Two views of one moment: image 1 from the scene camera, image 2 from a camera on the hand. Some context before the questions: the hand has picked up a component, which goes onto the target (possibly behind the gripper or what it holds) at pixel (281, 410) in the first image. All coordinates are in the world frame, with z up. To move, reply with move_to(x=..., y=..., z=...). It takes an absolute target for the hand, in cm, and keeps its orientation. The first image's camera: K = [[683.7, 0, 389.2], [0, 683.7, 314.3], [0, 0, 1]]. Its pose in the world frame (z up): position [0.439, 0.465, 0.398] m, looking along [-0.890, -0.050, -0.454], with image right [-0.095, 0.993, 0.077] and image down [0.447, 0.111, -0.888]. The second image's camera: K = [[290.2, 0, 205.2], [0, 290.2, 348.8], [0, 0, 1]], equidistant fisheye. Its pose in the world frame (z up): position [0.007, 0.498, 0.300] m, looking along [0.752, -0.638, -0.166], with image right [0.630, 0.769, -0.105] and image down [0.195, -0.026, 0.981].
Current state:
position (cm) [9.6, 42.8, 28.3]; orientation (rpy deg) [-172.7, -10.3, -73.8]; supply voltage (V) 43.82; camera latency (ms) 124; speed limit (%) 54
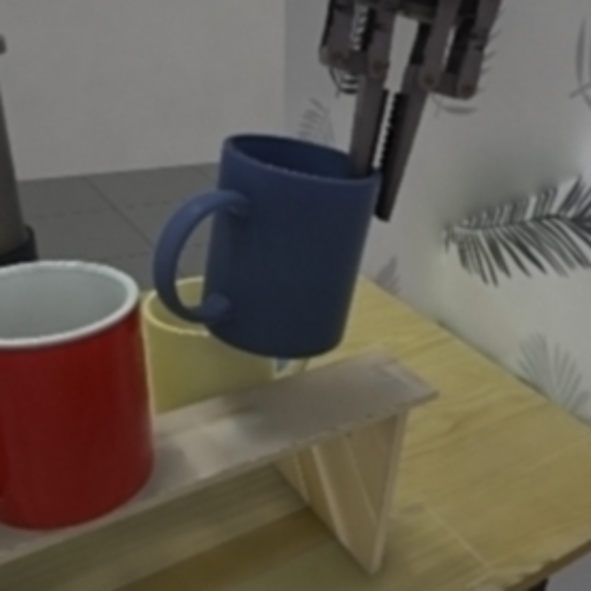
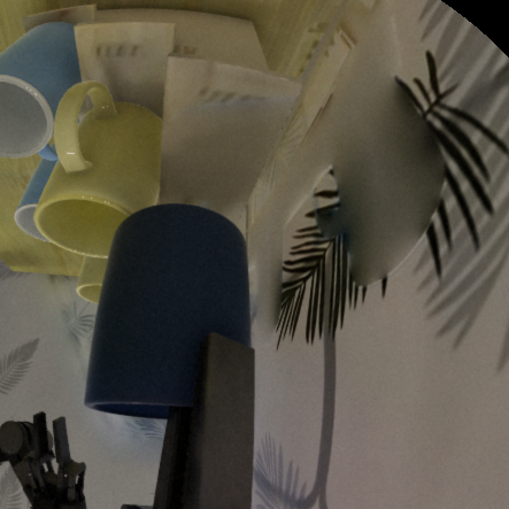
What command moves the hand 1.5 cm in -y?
move_to(x=9.6, y=41.3, z=28.3)
